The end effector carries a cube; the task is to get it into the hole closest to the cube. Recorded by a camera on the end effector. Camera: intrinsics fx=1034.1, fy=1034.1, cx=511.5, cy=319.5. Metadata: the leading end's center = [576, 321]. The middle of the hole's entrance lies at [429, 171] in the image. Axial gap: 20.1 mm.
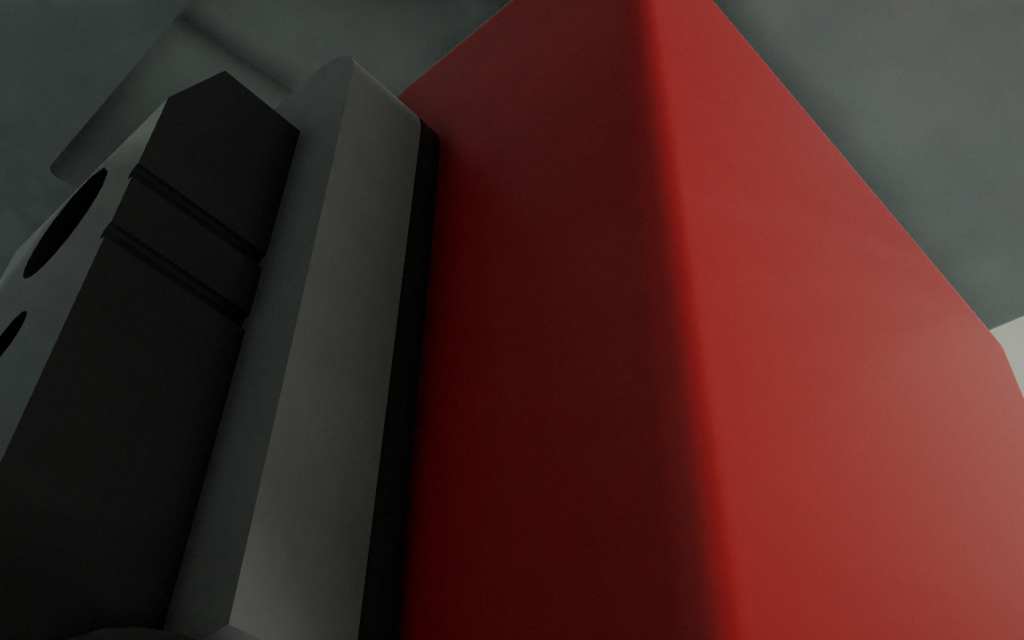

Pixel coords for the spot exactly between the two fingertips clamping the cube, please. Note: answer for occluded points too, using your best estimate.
[576, 436]
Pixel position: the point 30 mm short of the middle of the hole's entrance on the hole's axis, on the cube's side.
[403, 446]
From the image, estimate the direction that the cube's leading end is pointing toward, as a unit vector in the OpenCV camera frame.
[0.03, -0.71, 0.70]
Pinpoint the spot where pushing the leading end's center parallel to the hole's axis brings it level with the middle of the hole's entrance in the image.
[573, 145]
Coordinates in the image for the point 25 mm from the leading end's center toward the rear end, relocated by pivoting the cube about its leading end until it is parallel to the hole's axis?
[582, 621]
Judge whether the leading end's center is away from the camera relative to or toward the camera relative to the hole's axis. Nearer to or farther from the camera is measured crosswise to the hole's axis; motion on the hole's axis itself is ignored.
Toward
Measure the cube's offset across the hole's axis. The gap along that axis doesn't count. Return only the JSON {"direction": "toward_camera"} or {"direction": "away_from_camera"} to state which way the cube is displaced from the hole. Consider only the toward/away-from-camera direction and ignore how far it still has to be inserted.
{"direction": "toward_camera"}
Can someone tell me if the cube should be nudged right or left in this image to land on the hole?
It should be nudged left.
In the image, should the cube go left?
Yes
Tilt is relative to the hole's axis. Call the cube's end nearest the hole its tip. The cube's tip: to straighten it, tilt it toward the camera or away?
Toward, by 9°.
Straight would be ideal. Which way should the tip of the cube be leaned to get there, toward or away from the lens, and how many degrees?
Toward the lens, 9°
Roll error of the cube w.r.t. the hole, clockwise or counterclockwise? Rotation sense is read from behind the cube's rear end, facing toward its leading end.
Clockwise
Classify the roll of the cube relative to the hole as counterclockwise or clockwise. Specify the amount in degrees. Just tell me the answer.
Clockwise, 4°
